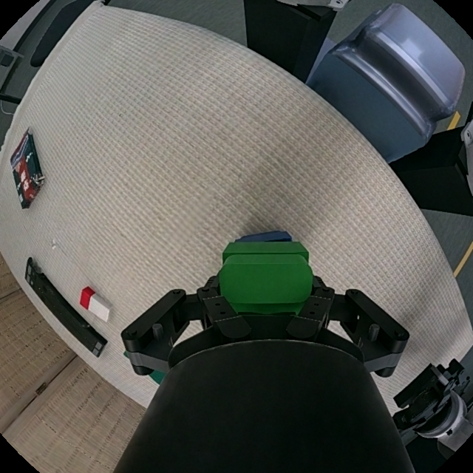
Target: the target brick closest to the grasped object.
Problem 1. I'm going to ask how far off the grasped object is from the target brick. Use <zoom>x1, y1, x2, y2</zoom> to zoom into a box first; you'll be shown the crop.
<zoom>190, 170, 340, 320</zoom>
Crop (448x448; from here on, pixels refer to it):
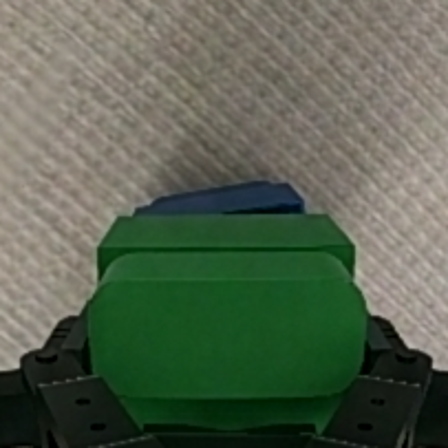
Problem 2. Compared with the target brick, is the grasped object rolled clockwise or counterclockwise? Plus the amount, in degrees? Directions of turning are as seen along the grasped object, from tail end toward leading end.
Clockwise, 8.7°
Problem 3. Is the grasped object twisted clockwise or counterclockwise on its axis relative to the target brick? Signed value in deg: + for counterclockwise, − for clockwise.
-8.7
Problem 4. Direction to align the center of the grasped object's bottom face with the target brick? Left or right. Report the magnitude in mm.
Right, 2.5 mm
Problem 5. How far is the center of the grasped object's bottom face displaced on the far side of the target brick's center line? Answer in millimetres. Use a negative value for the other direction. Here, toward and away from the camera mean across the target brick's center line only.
-6.4
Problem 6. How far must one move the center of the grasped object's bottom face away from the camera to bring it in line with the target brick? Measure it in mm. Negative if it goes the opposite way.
+6.4
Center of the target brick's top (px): (228, 297)
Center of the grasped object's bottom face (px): (222, 314)
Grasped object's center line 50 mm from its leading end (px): (226, 391)
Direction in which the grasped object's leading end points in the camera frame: [0.11, -0.19, 0.98]
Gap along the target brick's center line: 31.9 mm
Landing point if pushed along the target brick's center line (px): (218, 281)
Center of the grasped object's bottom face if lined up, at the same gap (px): (233, 332)
